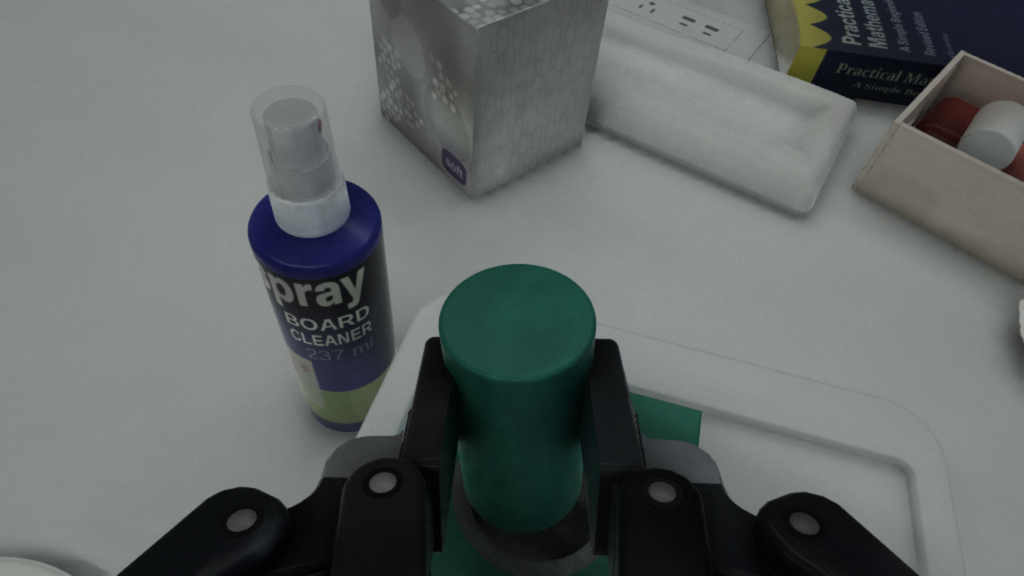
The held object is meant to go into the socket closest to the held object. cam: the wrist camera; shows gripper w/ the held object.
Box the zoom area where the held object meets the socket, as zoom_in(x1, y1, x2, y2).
zoom_in(320, 156, 740, 576)
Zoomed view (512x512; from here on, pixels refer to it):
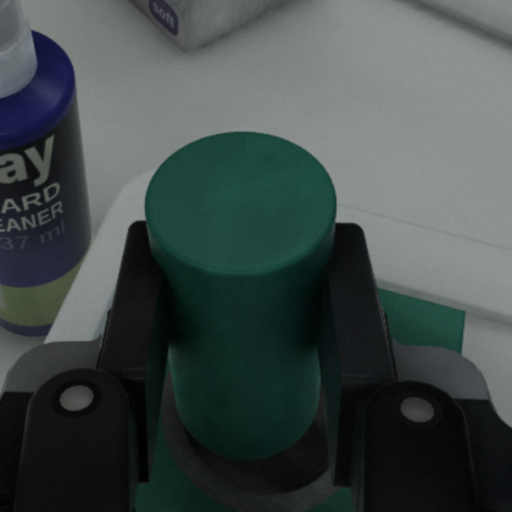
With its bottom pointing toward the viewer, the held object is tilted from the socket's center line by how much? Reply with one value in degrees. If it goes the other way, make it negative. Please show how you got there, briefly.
If it were straight, the held object would be seen about 23° from end-on
It's seen about 28° from end-on
Its top leans 28 - 23 = 5° away from the viewer, so its bottom points toward the viewer
So: 5
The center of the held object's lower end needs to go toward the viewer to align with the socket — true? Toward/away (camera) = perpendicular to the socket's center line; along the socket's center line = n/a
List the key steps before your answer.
Bottom at (247, 391), socket at (265, 405)
Gap along the axis ≈ 2.1 mm
Pushed straight in, it lands at (246, 395)
Its miss has a component of 5.2 px away from the viewer
Scale that way ≈ 4.67 px/mm
Offset = 5.2 / 4.67 = 1.1 mm
So: Yes
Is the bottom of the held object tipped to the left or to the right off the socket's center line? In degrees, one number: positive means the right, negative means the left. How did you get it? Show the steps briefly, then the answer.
Bottom at (247, 391)
50 mm back along its center line: (242, 236)
If it were straight, that would be at (274, 266)
The difference has a component of 38.6 px to the left
At about 6.33 px/mm, that's 38.6 / 6.33 = 6.1 mm
Its top leans asin(6.1 / 50) = 7° that way, so its bottom points to the right
So: 7
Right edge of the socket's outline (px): (348, 428)
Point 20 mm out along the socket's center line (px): (276, 365)
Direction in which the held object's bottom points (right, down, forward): [0.03, 0.70, 0.71]
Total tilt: 9 deg
